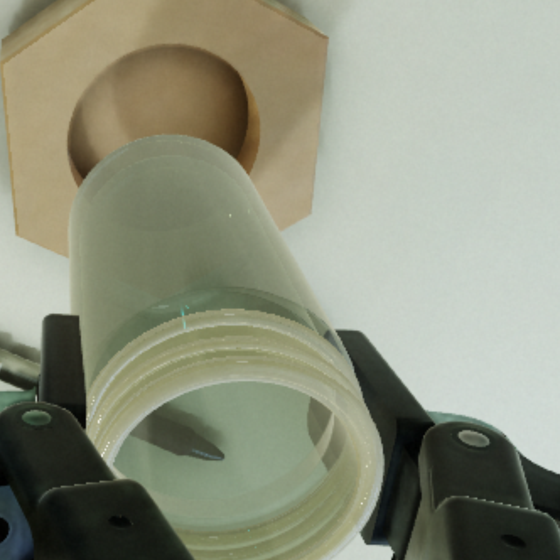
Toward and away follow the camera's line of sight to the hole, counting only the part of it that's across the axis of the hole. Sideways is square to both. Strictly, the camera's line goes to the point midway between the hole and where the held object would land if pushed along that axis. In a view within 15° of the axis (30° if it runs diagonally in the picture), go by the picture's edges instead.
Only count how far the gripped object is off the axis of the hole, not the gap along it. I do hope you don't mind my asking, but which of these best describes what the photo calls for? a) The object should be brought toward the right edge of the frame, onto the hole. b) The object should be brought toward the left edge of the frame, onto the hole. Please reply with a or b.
a
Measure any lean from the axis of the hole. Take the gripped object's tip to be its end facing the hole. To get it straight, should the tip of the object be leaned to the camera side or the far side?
Lean it 3° to the camera side.
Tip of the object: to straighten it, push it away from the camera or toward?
Toward
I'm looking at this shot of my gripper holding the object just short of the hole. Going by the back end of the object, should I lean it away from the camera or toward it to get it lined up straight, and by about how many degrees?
Away from the camera, 3°
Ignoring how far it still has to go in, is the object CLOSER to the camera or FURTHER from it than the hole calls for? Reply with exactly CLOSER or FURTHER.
FURTHER
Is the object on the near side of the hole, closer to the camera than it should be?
No
